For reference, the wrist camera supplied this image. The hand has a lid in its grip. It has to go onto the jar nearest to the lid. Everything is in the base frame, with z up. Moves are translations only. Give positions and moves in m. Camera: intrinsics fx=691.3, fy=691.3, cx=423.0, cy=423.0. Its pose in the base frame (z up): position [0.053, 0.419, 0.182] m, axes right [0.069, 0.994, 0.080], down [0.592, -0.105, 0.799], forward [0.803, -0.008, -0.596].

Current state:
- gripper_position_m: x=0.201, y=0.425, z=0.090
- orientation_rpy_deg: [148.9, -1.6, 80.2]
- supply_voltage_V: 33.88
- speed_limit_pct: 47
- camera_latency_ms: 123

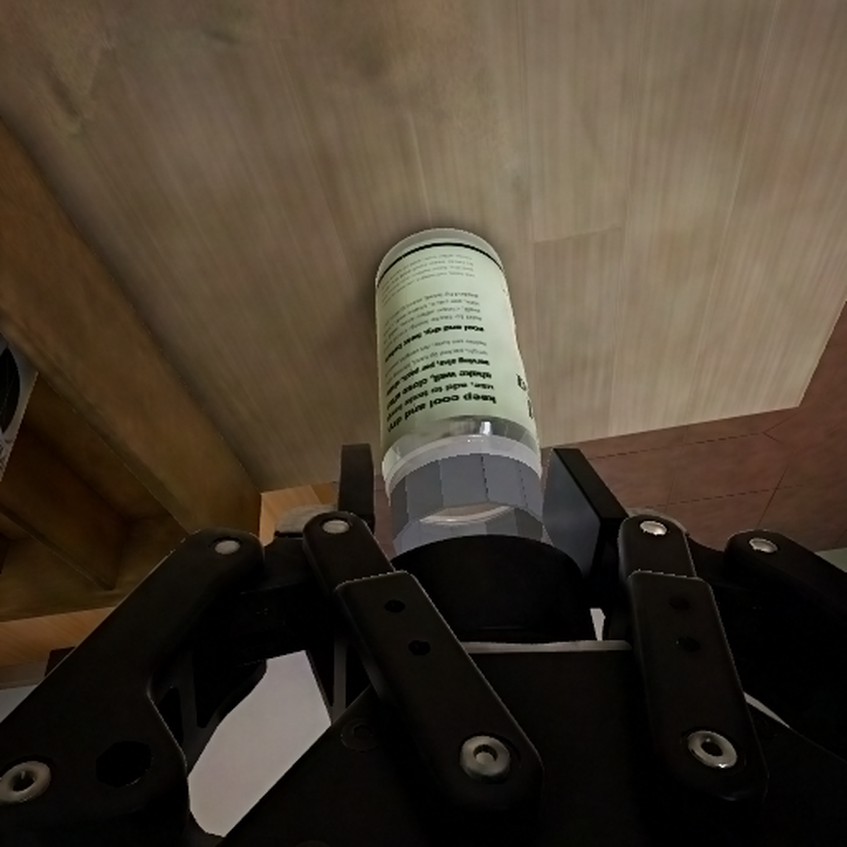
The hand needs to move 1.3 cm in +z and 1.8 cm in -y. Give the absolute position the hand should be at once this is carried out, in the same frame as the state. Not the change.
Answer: x=0.201, y=0.407, z=0.103

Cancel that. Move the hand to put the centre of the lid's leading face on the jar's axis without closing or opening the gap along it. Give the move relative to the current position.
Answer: x=0.027, y=0.003, z=0.000
